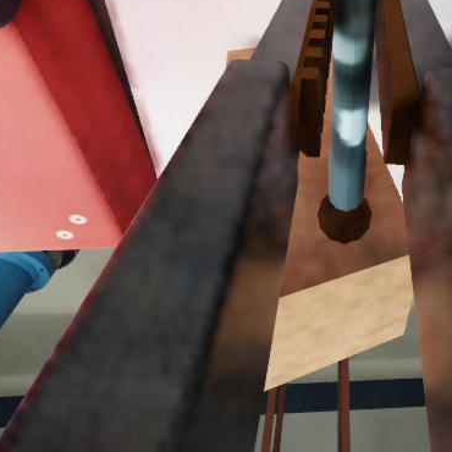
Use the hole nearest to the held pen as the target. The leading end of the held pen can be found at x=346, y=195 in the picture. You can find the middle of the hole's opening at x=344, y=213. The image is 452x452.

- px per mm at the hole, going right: 3.3
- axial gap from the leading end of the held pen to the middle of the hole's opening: 1.9 mm
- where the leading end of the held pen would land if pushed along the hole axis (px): x=345, y=199
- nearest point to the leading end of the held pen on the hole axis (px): x=344, y=209
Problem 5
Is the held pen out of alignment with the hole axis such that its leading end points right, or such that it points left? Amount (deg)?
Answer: right, 0.4°
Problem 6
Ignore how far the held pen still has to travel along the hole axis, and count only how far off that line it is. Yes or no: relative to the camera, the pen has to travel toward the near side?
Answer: Yes
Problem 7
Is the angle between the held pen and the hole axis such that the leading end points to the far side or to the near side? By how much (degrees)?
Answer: near side, 0.7°
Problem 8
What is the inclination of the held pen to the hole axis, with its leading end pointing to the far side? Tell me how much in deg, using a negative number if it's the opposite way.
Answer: -0.7
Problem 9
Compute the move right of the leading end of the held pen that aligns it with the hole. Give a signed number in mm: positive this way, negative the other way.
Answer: -0.1
